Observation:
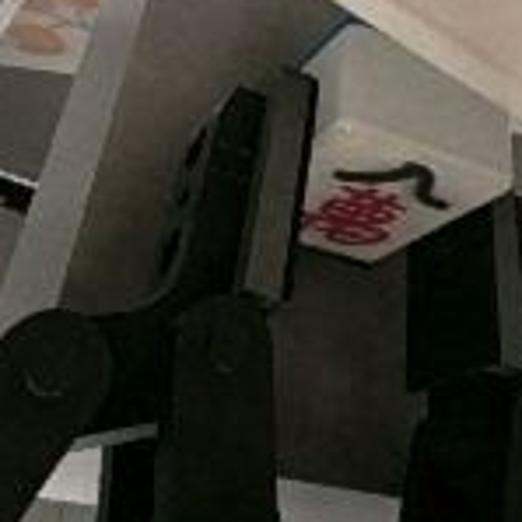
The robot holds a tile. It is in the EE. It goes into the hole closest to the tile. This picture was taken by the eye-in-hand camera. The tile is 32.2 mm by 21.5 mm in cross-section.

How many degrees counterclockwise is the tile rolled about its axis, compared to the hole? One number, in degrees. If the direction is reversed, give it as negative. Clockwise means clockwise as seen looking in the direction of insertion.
0.0
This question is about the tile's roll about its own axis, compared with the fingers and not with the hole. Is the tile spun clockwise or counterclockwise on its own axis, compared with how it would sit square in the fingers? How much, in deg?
counterclockwise, 1.4°
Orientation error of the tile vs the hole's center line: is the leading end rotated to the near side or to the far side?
far side
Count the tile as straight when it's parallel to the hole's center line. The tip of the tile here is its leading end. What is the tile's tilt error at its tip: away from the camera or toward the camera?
The tip is off by 7.1° away from the camera.
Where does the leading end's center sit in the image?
(306, 190)
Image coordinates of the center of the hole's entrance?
(303, 189)
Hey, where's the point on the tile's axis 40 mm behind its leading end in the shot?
(426, 103)
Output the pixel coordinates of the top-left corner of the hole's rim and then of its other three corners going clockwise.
(234, 106), (374, 165), (372, 273), (215, 220)
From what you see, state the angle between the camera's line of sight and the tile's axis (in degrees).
35.0°
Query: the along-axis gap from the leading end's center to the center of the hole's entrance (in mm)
2.2 mm
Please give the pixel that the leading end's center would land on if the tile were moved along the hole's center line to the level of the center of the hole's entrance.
(299, 194)
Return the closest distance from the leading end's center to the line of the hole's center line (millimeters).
1.6 mm
